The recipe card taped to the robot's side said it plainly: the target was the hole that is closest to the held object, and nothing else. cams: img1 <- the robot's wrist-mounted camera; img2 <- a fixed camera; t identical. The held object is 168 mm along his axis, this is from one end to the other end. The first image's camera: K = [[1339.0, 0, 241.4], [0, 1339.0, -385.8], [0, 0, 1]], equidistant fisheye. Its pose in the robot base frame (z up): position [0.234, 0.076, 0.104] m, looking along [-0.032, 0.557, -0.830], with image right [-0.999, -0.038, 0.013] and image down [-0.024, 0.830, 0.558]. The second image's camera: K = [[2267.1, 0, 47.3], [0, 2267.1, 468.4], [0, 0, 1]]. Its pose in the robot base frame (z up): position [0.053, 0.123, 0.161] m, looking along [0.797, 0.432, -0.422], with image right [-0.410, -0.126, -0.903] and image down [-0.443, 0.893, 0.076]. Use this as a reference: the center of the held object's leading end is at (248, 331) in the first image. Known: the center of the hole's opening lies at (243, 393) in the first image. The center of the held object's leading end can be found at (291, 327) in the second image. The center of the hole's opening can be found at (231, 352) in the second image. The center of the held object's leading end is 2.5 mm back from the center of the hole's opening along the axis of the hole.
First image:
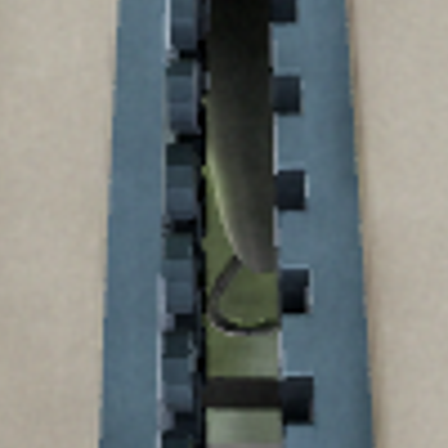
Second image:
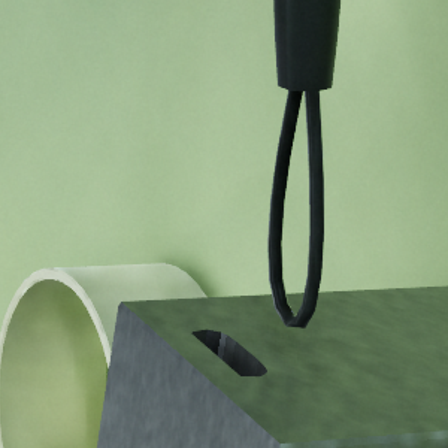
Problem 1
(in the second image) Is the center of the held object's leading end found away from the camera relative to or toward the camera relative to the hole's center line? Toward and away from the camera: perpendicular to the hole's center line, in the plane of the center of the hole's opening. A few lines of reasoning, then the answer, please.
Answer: The second image: leading end at (291, 327), hole at (231, 352)
The first image: leading end at (248, 331), hole at (243, 393)
Let g be the gap along the axis, d the offset away from the second image's camera, and s the offset to the right in the second image
s ≈ 5.3 mm
In the second image it looks 3.4 mm out along the axis: 0.93 g + 0.37 d = 3.4
In the first image it looks -0.1 mm across the axis (right is positive): -0.89 d + 0.46 s = -0.1
Solving: g = 2.5 mm, d = 2.9 mm
Answer: away
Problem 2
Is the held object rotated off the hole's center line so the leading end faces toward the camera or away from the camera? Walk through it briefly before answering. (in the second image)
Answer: Leading end at (291, 327)
20 mm back along its center line: (306, 134)
If it were straight, that would be at (327, 134)
The difference has a component of 2.8 px toward the camera
At about 2.99 px/mm, that's 2.8 / 2.99 = 0.9 mm
Its rear end leans asin(0.9 / 20) = 3° that way, so its leading end points away from the camera
Answer: away
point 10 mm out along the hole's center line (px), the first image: (247, 354)
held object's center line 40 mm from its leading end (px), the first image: (263, 163)
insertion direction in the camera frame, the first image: [-0.04, 0.83, 0.56]
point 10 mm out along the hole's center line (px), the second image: (248, 257)
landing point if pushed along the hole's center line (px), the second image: (287, 351)
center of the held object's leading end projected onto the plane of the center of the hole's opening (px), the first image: (247, 341)
